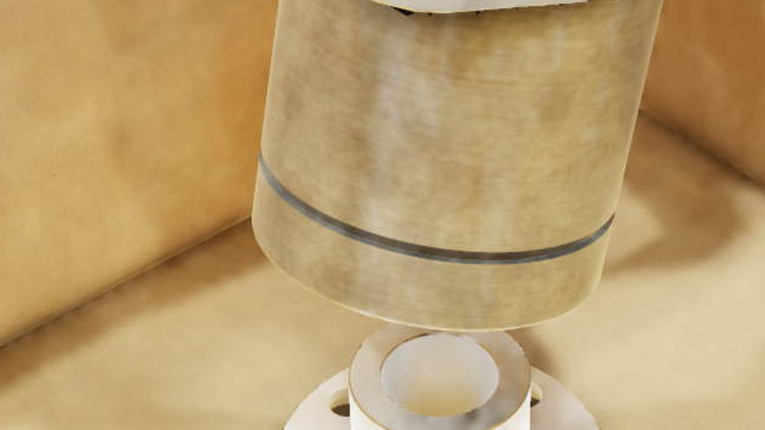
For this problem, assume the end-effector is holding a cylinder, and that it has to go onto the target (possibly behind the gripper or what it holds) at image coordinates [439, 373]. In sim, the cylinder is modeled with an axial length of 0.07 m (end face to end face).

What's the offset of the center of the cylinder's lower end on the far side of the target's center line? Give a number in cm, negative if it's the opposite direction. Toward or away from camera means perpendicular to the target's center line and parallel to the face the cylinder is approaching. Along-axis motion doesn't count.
0.0
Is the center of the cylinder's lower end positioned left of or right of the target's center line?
left
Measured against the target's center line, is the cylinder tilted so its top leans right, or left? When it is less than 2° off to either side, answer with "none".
right
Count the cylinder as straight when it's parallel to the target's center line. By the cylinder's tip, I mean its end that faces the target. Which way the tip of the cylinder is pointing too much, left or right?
It points too much to the left.
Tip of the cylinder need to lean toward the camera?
No
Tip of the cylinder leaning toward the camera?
Yes
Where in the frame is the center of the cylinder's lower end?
(426, 240)
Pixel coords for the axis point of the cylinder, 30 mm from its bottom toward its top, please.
(460, 50)
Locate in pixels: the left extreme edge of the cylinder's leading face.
(251, 216)
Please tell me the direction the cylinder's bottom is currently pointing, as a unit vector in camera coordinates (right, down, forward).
[-0.15, 0.89, 0.42]
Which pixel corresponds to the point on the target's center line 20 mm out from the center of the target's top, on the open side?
(438, 275)
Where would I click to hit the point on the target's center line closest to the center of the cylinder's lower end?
(438, 239)
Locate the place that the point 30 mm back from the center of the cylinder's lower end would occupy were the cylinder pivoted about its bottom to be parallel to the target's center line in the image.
(423, 69)
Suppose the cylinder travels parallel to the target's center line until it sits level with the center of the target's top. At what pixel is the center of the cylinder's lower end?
(429, 374)
